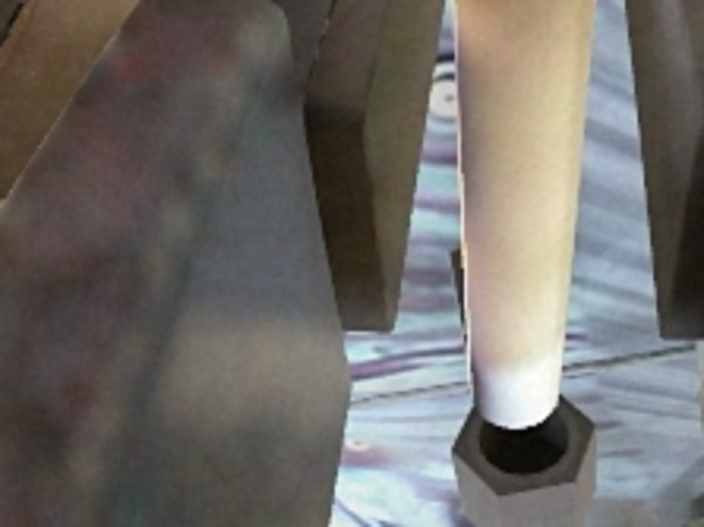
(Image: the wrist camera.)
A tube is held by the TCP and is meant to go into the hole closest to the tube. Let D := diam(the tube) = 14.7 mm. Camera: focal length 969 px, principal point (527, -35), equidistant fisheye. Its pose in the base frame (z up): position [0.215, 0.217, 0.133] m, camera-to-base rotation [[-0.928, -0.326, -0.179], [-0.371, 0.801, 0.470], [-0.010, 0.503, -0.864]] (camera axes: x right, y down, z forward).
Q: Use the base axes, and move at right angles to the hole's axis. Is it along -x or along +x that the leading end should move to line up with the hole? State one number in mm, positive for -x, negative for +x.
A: 0.9

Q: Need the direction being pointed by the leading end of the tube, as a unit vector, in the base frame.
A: [-0.35, 0.93, -0.10]

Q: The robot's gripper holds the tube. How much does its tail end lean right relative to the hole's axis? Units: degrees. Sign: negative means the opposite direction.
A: 3

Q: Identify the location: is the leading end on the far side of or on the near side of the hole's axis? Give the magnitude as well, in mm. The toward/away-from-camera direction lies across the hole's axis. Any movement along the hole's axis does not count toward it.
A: 2.3 mm to the far side

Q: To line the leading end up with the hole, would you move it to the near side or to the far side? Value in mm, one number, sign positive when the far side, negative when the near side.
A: -2.3

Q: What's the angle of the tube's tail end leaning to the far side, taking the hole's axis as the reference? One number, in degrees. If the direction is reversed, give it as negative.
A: -6

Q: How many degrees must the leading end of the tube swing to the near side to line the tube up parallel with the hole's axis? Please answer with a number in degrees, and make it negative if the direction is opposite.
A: 6

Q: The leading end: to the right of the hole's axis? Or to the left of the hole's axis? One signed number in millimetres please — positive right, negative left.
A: -0.8

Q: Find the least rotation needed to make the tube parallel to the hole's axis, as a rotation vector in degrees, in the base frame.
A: [5, 2, 4]

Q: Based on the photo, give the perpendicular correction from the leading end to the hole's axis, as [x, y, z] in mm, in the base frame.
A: [-0.9, -0.4, 2.2]
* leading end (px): (514, 391)
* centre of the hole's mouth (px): (523, 437)
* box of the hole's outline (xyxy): [478, 401, 568, 474]
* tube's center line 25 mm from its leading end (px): (516, 312)
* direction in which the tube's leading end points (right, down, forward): [-0.02, 0.81, 0.59]
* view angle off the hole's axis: 32°
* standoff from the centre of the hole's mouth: 11.4 mm
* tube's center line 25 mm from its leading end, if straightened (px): (505, 298)
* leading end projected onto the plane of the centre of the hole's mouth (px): (518, 427)
